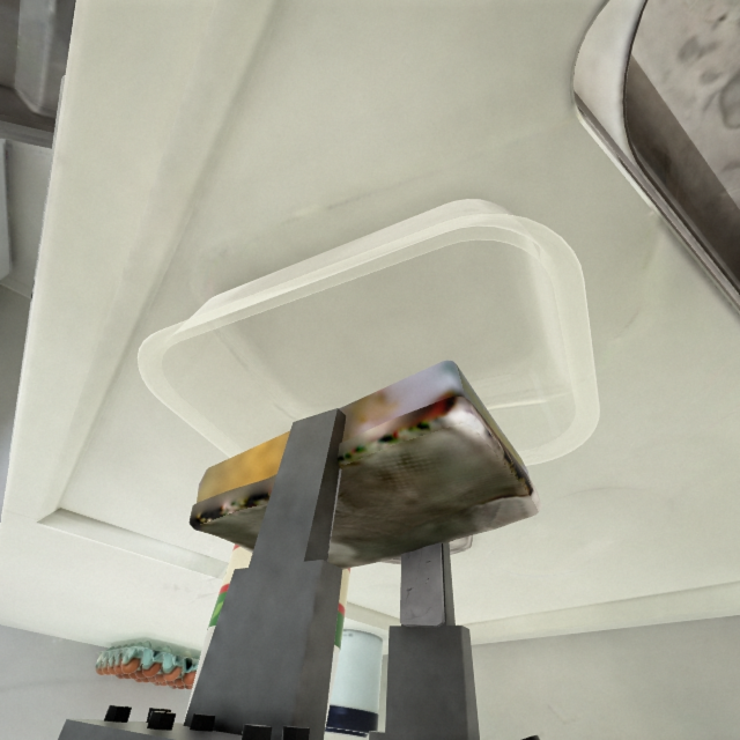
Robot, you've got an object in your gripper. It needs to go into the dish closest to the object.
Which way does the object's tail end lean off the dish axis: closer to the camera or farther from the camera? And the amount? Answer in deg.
1° closer
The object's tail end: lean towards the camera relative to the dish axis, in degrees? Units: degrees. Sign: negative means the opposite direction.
1
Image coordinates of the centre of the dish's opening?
(363, 407)
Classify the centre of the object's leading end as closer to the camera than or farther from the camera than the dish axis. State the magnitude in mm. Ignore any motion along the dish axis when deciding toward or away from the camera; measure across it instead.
16 mm closer
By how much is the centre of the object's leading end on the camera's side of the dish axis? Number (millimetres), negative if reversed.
16
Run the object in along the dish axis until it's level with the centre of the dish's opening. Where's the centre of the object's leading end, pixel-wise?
(377, 385)
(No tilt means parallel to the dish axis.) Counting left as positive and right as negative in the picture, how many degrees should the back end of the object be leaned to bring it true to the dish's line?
9°
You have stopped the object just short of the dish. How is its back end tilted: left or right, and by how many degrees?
Right, 9°
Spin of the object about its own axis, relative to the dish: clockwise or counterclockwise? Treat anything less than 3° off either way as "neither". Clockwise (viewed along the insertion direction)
counterclockwise
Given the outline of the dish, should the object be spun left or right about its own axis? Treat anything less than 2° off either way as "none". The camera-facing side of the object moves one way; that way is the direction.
right
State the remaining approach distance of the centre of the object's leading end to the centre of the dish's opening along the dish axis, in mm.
36 mm
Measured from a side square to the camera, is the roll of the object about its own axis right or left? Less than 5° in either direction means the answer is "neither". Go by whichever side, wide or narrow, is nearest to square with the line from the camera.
left
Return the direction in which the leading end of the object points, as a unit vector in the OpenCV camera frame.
[-0.05, -0.71, 0.70]
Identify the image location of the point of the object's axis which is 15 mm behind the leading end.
(370, 503)
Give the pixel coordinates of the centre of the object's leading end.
(367, 462)
